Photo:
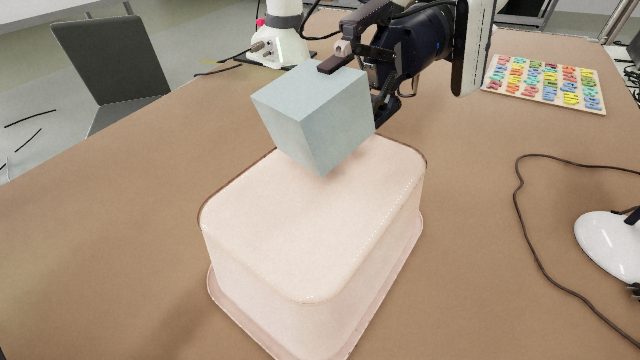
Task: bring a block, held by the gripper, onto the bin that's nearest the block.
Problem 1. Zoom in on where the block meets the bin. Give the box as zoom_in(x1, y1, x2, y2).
zoom_in(160, 0, 520, 360)
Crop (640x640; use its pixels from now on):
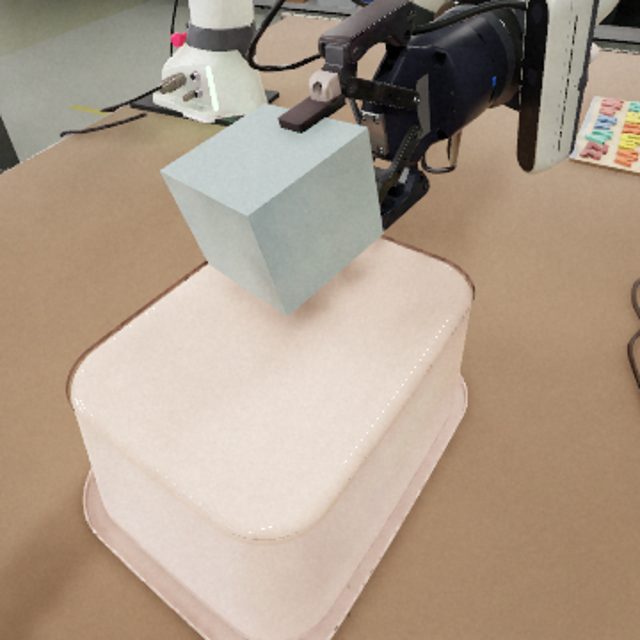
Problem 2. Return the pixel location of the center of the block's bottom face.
[292, 250]
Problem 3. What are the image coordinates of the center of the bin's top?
[287, 325]
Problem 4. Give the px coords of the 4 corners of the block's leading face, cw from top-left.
[209, 265], [296, 196], [384, 234], [287, 318]
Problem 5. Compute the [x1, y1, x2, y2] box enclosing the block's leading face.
[209, 196, 384, 318]
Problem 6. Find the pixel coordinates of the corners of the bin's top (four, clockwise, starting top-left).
[79, 379], [294, 215], [461, 280], [275, 524]
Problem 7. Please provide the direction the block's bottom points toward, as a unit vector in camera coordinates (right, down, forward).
[0.27, 0.64, 0.72]
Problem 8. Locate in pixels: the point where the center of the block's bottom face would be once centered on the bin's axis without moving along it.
[286, 279]
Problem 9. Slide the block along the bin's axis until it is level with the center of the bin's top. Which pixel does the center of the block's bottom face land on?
[293, 295]
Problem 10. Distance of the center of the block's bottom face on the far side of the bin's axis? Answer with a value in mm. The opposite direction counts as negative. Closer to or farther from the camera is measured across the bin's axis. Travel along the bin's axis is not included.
+31.9
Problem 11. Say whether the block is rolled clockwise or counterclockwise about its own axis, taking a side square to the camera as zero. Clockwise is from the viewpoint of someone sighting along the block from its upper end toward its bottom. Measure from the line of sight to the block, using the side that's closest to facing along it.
Counterclockwise
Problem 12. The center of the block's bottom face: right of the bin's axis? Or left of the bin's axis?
Right
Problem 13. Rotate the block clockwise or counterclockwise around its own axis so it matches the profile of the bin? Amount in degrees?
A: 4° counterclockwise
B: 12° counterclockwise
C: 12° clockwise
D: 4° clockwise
B
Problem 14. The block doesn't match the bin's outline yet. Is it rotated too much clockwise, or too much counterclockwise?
It's rotated too much clockwise.
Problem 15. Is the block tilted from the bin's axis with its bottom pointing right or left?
Right
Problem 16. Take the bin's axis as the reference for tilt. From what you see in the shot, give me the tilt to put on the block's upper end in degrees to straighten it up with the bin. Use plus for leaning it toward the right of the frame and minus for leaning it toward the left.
15°
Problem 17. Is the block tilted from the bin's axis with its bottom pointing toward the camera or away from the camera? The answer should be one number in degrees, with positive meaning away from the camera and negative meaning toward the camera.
+4
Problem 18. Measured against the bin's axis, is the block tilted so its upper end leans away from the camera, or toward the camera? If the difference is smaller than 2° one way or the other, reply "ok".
Toward
